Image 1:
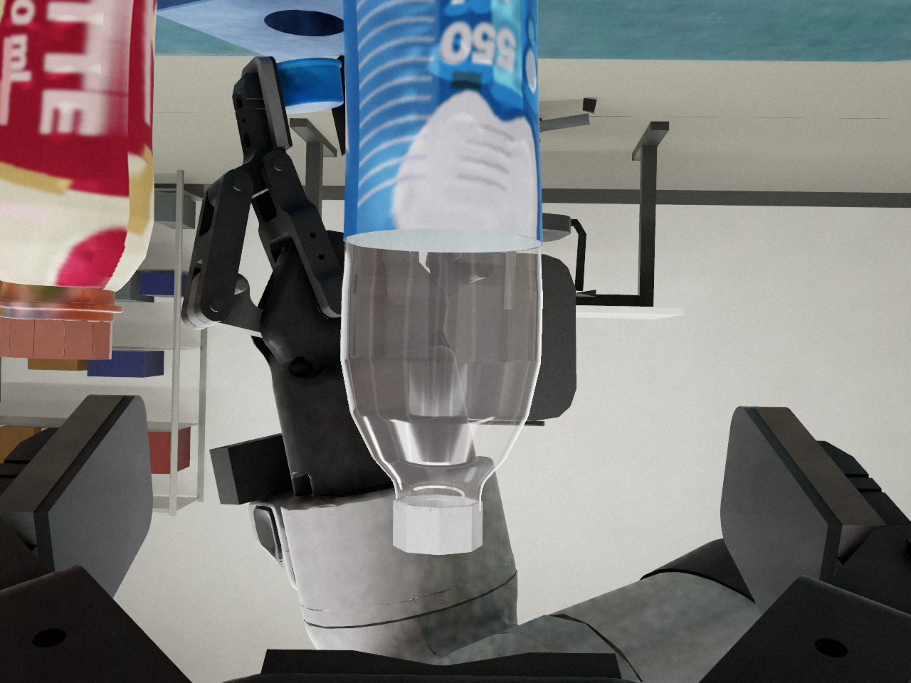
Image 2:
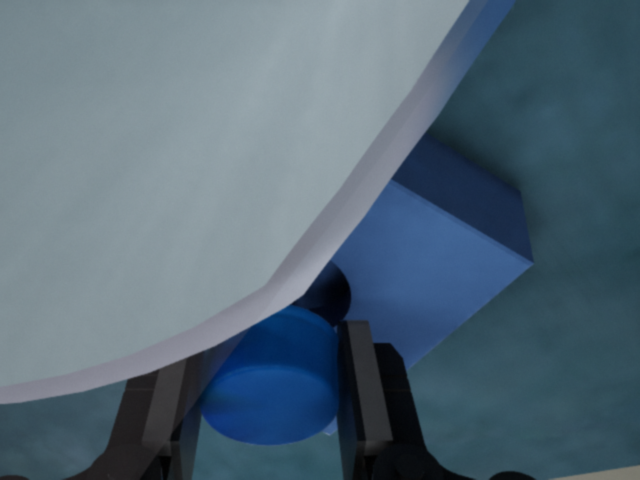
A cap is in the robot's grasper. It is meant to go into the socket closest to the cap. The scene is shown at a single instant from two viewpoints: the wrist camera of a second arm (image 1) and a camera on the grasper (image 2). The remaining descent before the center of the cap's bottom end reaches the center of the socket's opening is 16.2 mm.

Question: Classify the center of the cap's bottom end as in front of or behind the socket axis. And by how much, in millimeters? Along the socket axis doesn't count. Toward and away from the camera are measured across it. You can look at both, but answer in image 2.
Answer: 3 mm behind
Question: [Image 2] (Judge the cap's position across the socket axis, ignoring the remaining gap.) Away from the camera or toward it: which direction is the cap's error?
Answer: Away from the camera.
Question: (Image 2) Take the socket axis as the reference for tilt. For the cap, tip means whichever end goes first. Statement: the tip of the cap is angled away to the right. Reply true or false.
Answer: false
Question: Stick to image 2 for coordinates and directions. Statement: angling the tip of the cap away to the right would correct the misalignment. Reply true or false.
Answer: true
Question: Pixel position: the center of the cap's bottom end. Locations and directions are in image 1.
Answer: [301, 64]
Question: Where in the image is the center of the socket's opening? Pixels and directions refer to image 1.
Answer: [306, 23]
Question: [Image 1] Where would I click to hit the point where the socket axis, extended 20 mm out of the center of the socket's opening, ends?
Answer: [304, 72]
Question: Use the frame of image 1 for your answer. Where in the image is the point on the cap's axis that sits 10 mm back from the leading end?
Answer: [305, 89]
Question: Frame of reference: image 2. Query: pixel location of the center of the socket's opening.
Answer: [285, 291]
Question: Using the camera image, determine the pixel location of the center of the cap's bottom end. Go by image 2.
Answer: [271, 347]
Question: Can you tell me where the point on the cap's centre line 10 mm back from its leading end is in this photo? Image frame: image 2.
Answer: [270, 381]
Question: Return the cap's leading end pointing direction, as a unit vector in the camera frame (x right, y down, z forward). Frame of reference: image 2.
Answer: [-0.04, -0.64, 0.77]
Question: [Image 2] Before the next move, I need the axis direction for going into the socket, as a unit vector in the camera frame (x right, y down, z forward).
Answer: [0.14, -0.63, 0.76]
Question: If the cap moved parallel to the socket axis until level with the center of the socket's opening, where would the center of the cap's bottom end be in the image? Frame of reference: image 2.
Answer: [284, 299]
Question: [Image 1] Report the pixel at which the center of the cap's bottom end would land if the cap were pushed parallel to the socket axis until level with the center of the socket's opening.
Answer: [302, 25]
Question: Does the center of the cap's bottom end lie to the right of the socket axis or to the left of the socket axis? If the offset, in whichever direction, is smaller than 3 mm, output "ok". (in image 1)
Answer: ok
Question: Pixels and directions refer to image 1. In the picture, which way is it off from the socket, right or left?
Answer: left
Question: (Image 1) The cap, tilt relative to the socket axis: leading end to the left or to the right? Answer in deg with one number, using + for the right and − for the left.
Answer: -10
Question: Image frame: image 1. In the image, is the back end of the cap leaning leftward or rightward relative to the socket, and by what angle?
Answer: Rightward, 10°
